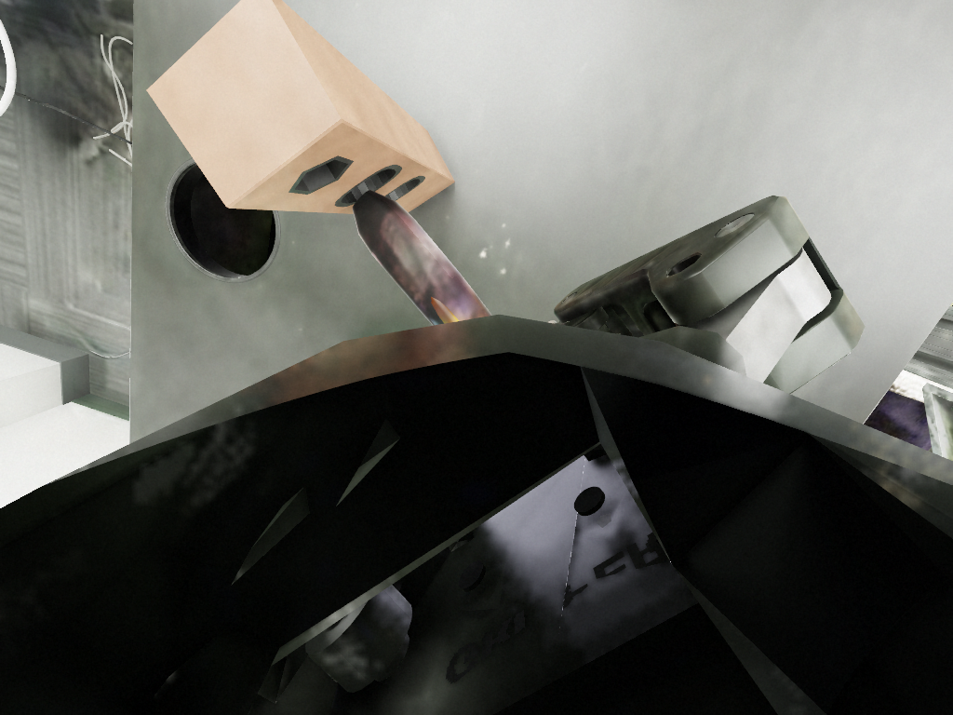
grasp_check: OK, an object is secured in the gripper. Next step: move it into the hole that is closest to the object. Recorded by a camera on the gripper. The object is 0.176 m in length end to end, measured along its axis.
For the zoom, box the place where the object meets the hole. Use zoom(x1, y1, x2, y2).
zoom(270, 120, 500, 350)
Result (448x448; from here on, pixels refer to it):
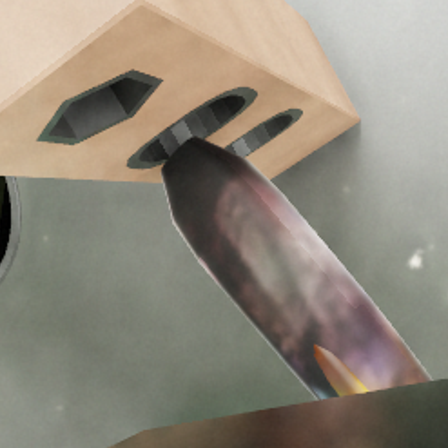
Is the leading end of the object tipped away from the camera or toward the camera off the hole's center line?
Away
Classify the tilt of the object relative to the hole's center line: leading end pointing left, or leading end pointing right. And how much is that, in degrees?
Left, 7°
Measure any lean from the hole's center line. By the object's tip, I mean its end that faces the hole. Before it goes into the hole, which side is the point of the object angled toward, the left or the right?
It's angled toward the left.
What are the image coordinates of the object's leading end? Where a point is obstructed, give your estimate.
(181, 155)
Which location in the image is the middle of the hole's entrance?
(192, 129)
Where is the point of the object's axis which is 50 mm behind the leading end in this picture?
(334, 350)
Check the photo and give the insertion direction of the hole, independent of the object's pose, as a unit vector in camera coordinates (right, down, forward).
[-0.49, -0.84, -0.22]
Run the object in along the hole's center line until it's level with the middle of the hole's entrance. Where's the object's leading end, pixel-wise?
(176, 146)
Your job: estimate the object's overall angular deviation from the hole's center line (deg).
13°
